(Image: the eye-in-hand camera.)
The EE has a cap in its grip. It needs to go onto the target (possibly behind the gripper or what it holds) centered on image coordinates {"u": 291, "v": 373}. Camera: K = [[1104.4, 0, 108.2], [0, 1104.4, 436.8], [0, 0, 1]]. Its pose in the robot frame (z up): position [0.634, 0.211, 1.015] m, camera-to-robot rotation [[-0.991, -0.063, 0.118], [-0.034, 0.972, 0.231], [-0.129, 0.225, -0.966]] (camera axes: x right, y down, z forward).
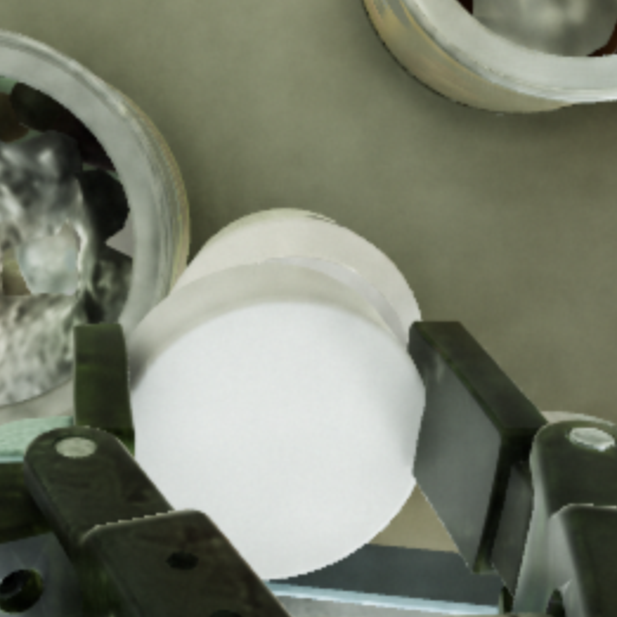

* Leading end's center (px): [254, 404]
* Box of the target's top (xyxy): [175, 257, 411, 486]
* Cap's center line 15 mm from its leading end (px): [271, 447]
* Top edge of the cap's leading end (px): [265, 261]
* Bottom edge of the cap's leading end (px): [244, 531]
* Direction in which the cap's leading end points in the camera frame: [-0.05, -0.45, 0.89]
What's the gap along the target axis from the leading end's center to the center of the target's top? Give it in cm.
Hard to tell when looking along the axis: roughly 1.10 to 3.20 cm. A look from the side would help.
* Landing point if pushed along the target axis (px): [254, 382]
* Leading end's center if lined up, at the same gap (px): [295, 394]
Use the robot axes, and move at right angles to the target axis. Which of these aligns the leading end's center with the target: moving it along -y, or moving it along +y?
-y
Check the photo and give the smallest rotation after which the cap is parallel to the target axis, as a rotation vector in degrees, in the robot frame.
[13, 10, 0]
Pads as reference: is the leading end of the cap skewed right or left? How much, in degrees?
0 degrees
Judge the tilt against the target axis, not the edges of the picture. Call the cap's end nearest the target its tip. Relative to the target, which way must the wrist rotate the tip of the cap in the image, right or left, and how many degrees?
Right, 10 degrees
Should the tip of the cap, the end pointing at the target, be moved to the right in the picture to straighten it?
Yes
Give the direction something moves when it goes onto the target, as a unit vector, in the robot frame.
[0.00, 0.00, -1.00]
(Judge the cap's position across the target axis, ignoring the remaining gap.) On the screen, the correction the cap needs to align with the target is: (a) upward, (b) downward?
(a) upward
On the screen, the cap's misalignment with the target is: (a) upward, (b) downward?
(b) downward
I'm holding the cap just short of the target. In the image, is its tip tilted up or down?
Up
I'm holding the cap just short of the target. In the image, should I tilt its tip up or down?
Down
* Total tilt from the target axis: 17 degrees
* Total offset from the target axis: 0.65 cm
